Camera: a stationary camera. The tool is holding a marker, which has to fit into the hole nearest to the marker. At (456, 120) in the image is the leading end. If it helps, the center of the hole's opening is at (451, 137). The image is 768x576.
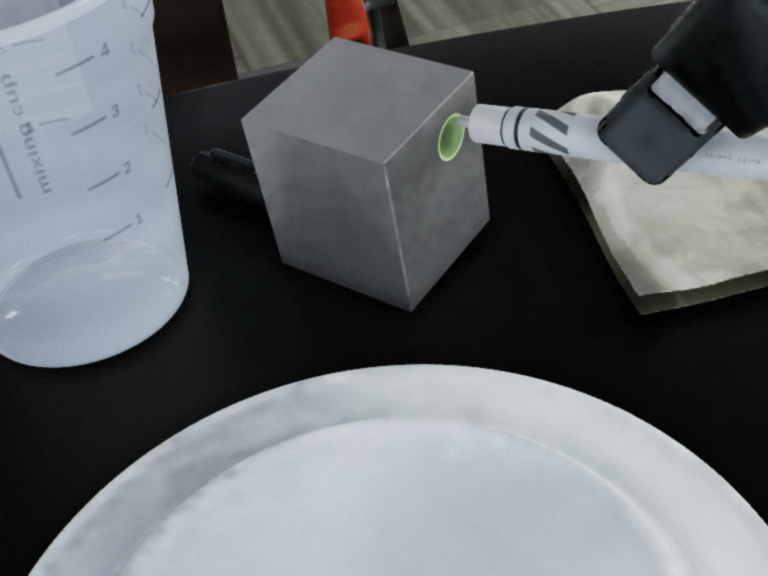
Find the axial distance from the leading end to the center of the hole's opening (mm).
2.1 mm

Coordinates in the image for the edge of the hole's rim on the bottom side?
(445, 157)

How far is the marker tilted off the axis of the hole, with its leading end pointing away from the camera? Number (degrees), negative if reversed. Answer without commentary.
+4

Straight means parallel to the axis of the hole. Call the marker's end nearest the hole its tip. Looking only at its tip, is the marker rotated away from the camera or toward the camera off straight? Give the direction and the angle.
Away from the camera, 4°

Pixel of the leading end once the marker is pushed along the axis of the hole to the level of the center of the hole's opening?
(450, 118)

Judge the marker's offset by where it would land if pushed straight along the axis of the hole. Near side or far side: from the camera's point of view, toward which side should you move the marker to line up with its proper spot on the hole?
Far side

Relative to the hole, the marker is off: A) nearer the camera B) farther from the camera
A

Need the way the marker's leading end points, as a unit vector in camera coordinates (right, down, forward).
[-0.81, -0.19, 0.56]

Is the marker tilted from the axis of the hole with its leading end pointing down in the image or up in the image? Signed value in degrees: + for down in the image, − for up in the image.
+7

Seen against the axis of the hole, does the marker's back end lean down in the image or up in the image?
Up

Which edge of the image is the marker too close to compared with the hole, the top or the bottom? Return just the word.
top

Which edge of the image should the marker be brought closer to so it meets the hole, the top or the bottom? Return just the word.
bottom

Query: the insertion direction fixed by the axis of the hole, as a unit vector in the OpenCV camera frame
[-0.81, -0.31, 0.49]

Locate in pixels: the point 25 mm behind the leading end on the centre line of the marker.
(533, 129)
